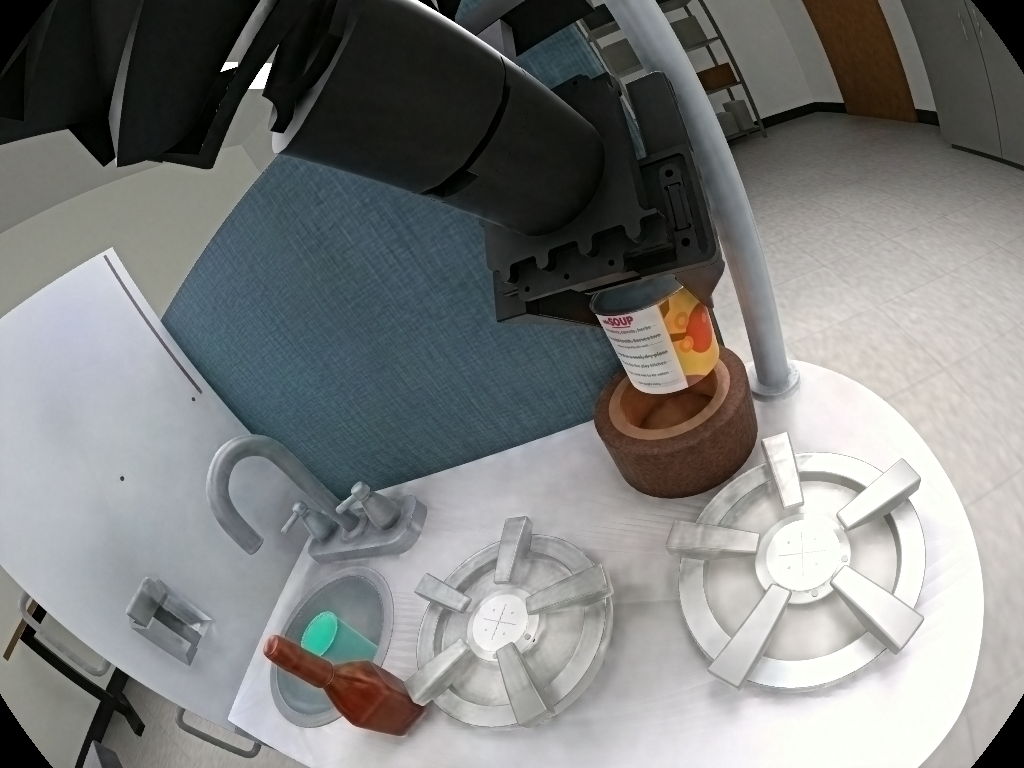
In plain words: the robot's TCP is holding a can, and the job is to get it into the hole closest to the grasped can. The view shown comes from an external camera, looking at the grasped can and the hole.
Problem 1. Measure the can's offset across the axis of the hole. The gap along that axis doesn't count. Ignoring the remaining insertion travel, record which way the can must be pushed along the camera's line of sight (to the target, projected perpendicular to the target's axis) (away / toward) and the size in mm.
Toward, 4 mm

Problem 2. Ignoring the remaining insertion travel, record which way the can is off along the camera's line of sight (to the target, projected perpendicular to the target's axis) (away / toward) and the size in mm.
Away, 4 mm

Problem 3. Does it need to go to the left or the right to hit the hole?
left
